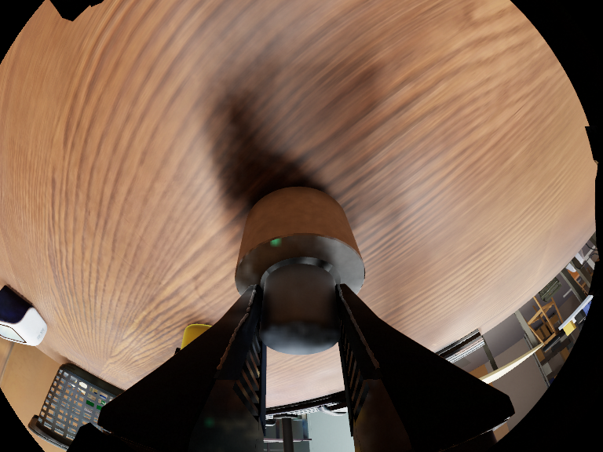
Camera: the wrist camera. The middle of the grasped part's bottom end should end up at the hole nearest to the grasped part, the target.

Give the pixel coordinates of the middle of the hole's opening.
[300, 285]
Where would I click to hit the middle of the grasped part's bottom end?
[300, 288]
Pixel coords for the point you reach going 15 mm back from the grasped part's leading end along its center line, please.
[300, 316]
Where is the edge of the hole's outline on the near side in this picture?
[298, 257]
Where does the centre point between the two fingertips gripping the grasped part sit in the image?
[300, 297]
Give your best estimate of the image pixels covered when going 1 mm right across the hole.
2.2
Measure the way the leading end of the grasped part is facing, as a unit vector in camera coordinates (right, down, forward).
[0.00, -0.58, 0.81]
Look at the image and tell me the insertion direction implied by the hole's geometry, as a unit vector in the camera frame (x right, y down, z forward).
[-0.06, -0.59, 0.81]
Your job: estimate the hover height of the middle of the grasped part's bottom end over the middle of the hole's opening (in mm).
1.9
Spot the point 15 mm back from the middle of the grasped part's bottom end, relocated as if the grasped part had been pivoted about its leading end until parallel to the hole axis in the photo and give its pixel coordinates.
[302, 316]
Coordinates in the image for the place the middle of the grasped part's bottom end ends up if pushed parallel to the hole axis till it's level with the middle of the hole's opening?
[299, 285]
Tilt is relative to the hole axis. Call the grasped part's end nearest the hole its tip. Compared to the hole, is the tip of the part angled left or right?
Right.
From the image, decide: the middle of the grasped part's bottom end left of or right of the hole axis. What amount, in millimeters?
0.4 mm left
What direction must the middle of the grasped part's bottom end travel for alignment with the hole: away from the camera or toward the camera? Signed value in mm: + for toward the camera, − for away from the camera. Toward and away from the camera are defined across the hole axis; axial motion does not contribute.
-0.3
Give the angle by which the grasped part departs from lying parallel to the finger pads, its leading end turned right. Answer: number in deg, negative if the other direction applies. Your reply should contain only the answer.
0
